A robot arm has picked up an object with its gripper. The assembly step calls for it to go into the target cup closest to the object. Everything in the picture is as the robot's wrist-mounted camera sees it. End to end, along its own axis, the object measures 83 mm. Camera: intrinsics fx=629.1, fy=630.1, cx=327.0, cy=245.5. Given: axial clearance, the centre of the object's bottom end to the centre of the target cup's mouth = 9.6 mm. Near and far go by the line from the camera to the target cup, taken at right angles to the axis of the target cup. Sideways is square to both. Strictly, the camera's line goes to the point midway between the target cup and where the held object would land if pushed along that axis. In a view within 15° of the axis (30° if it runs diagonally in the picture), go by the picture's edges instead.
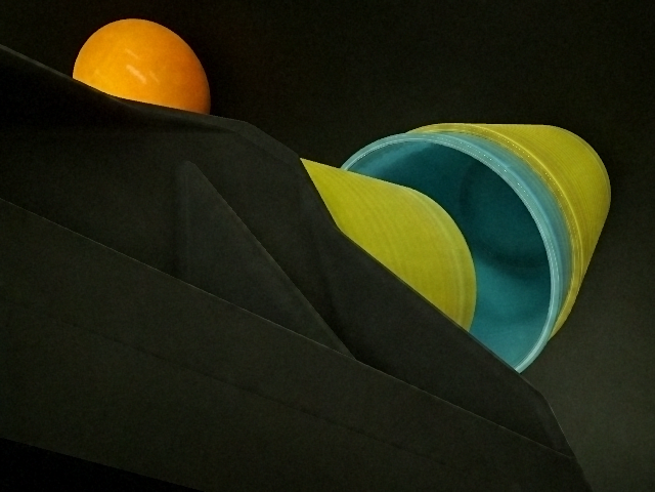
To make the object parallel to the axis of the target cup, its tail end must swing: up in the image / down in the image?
Down
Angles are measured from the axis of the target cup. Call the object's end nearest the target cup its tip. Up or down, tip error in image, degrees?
Down 12°
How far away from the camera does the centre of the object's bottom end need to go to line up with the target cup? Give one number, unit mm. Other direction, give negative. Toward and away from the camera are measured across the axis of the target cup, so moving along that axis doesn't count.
-5
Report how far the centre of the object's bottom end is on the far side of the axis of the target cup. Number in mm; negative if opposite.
5
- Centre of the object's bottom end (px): (390, 282)
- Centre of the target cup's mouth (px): (422, 269)
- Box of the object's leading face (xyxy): [317, 185, 479, 377]
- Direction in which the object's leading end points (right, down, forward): [0.64, -0.07, 0.76]
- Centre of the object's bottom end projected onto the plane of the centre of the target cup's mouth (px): (406, 271)
